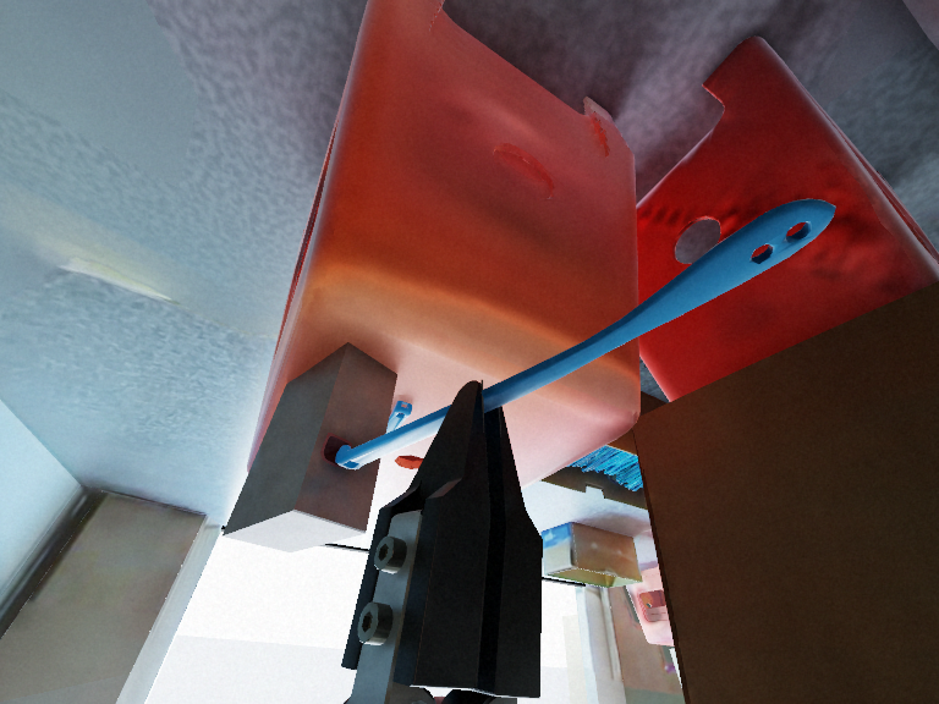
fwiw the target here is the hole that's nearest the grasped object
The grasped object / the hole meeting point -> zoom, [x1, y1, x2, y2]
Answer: [300, 380, 430, 510]
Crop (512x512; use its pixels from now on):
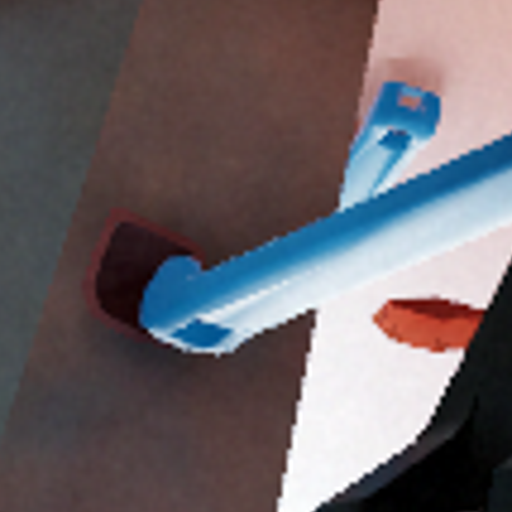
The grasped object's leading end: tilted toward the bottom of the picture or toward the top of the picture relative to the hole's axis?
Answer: Down
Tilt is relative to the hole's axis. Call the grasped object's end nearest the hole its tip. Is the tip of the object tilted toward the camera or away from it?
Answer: away
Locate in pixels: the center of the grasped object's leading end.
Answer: (177, 317)
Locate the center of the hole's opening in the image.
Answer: (145, 280)
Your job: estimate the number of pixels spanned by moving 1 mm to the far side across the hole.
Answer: 9.6
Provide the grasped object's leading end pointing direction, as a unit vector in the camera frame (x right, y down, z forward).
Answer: [-0.72, 0.44, 0.54]
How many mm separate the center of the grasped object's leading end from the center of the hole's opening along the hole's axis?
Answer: 1 mm
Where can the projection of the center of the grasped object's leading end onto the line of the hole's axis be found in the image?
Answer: (153, 276)
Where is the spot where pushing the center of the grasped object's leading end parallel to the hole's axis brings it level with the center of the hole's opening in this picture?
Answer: (168, 320)
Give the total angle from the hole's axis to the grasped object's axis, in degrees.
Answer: 4
